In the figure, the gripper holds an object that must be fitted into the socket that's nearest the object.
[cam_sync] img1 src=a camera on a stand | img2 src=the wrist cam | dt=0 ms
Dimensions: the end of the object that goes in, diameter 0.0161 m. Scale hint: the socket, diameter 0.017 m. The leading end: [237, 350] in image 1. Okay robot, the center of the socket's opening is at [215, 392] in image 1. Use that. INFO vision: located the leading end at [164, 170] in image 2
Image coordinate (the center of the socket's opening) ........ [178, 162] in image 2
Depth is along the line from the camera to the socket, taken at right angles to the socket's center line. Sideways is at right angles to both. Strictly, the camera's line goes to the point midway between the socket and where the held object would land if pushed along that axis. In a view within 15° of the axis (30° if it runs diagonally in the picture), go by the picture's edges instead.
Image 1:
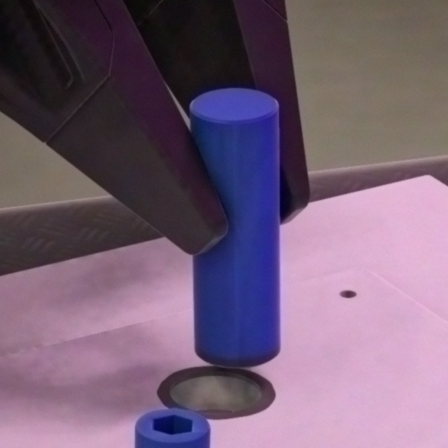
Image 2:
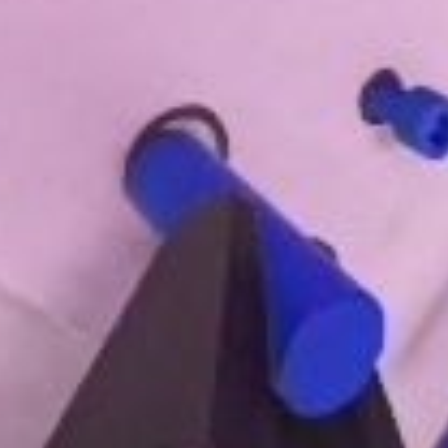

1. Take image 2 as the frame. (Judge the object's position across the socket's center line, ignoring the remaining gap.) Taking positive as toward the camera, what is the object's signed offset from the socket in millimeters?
+5.9 mm
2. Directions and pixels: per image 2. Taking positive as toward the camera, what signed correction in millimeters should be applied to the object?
-5.9 mm
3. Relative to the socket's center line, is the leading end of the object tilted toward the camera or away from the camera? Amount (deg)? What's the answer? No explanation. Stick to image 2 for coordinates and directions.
Toward, 1°
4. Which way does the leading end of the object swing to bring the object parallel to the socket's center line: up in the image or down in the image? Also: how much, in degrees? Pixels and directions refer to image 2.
Down, 1°
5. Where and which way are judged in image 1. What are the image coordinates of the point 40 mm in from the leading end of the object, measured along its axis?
[235, 153]
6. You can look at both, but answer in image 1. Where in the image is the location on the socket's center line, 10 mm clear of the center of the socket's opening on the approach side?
[216, 343]
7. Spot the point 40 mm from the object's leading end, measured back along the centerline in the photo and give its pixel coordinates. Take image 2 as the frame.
[292, 307]
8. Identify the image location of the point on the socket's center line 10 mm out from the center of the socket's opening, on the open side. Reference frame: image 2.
[203, 186]
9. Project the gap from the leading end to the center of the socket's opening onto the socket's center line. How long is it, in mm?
6.2 mm
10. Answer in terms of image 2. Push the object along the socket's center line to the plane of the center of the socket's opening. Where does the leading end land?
[149, 155]
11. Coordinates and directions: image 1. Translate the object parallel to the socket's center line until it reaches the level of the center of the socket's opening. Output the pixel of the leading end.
[237, 379]
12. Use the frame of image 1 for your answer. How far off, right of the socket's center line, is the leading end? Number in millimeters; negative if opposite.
+3.9
